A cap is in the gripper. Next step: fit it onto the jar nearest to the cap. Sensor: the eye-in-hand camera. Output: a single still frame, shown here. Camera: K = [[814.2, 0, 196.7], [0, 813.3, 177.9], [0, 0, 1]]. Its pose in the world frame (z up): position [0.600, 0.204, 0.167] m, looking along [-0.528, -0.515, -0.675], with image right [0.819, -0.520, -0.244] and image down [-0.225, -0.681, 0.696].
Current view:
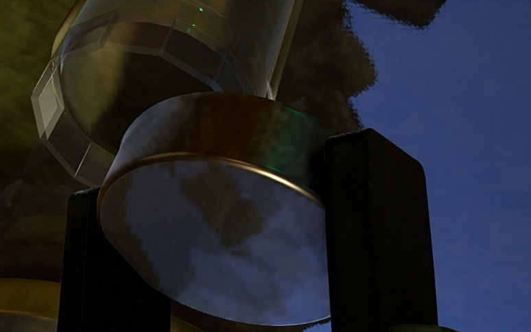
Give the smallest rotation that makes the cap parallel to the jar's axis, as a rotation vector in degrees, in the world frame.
[-3, 5, 0]

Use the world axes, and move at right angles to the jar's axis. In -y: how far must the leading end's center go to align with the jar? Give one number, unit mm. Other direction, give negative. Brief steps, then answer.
Move right ≈ -20.5 mm, along [0.69, -0.73, 0.00]
Move away from the camera ≈ 2.5 mm, along [-0.73, -0.69, 0.00]
y: -20.5 × -0.73 + 2.5 × -0.69 = 13.2 mm
Answer: -13.2

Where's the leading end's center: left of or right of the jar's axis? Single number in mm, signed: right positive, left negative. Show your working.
Leading end at (247, 190), jar at (137, 134)
Gap along the axis ≈ 5.7 mm
Pushed straight on, it lands at (254, 166)
Its miss has a component of 120.1 px right
Scale that way ≈ 5.86 px/mm
Offset = 120.1 / 5.86 = 20.5 mm
Answer: 20.5

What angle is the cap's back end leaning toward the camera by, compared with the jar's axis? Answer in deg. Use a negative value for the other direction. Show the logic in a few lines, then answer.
If it were straight, the cap would be seen about 47° from end-on
It's seen about 53° from end-on
Its back end leans 53 - 47 = 6° away from the camera, so its leading end points toward the camera
Answer: -6

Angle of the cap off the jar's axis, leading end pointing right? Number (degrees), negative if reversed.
2

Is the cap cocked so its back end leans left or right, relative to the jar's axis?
Left
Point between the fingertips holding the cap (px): (232, 166)
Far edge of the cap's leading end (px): (215, 256)
